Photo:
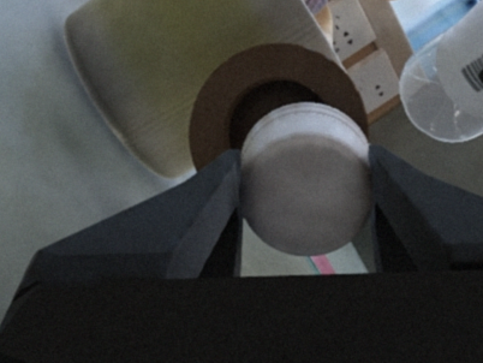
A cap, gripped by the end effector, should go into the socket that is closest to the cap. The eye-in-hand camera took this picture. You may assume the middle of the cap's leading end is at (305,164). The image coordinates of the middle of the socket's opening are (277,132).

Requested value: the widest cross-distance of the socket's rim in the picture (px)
112 px
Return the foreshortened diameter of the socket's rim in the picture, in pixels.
110 px
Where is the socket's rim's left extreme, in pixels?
(222,132)
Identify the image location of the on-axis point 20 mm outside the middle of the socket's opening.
(270,131)
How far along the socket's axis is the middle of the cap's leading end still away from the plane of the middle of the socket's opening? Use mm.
Can't tell exactly from nearly end-on: probably 34 to 57 mm. A side view would help.
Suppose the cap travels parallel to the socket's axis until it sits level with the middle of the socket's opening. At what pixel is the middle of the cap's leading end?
(314,161)
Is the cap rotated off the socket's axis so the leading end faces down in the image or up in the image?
Up
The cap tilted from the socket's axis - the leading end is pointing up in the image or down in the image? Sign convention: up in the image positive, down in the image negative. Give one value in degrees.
24
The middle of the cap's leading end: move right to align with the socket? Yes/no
No
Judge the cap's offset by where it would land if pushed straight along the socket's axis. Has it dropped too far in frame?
Yes
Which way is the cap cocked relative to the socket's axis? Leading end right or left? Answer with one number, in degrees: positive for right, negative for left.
-4
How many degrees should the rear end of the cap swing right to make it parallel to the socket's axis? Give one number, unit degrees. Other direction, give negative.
-4
